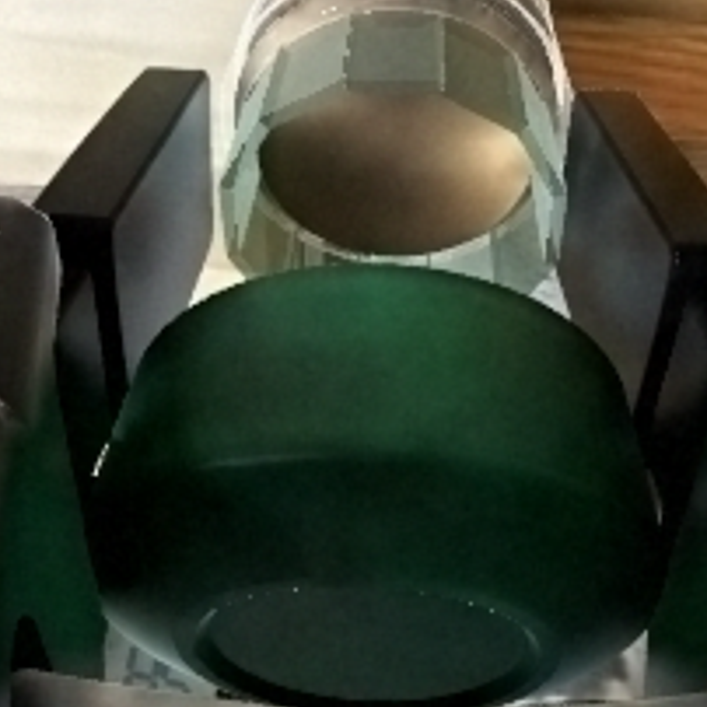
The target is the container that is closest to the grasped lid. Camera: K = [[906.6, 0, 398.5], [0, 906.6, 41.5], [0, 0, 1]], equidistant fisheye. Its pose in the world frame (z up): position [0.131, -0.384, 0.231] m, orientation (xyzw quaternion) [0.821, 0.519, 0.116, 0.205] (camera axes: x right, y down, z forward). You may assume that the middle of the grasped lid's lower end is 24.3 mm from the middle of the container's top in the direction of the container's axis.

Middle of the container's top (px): (392, 228)
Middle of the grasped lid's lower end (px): (377, 443)
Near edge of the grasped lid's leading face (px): (386, 259)
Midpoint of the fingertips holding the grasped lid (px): (386, 161)
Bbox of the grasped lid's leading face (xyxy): [132, 260, 628, 562]
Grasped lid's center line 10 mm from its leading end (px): (372, 548)
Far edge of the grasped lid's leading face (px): (372, 562)
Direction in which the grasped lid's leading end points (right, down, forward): [0.02, -0.46, 0.89]
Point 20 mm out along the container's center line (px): (385, 382)
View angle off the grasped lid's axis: 53 deg
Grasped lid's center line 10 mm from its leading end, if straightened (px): (372, 548)
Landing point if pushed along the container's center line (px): (387, 249)

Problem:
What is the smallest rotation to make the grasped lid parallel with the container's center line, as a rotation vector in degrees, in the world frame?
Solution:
[0, 0, 0]

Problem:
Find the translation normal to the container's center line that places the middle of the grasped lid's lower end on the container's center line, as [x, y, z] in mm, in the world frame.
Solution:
[-2.2, 1.5, 0.0]

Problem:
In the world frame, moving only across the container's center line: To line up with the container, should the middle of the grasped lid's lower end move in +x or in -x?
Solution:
-x

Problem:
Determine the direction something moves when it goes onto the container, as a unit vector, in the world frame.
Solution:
[0.00, 0.00, -1.00]

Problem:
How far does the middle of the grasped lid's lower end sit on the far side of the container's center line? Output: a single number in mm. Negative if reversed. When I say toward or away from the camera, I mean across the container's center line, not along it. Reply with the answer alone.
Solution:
2.6

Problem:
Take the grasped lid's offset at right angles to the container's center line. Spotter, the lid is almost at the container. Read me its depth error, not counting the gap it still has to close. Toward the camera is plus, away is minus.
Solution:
-2.6 mm

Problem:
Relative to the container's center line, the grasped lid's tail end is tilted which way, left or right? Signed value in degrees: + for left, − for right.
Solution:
0
